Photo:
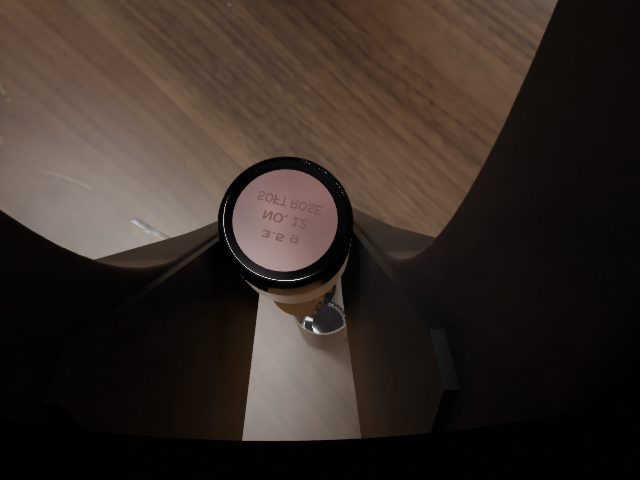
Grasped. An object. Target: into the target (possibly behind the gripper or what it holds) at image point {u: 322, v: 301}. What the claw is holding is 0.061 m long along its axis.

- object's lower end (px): [302, 282]
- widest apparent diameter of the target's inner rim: 64 px
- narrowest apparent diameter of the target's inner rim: 62 px
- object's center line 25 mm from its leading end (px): [297, 264]
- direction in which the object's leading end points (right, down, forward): [0.01, 0.21, 0.98]
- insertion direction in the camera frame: [0.02, 0.26, 0.97]
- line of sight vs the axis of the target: 9 degrees
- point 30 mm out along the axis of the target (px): [321, 280]
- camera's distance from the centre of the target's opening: 16.8 cm

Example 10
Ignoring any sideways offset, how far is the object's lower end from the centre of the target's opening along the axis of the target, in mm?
Can't tell exactly when looking along the axis: roughly 22 to 40 mm. A look from the side would settle it.
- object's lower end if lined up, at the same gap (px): [321, 281]
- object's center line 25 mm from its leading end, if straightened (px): [296, 258]
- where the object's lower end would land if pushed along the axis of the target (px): [306, 302]

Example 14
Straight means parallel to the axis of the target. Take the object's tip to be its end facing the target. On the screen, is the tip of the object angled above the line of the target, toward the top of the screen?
Yes

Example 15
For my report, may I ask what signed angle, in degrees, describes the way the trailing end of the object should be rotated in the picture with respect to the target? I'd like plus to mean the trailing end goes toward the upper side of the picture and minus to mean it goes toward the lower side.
+3°

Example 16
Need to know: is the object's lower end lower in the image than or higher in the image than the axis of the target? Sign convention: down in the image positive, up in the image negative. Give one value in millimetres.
0.3
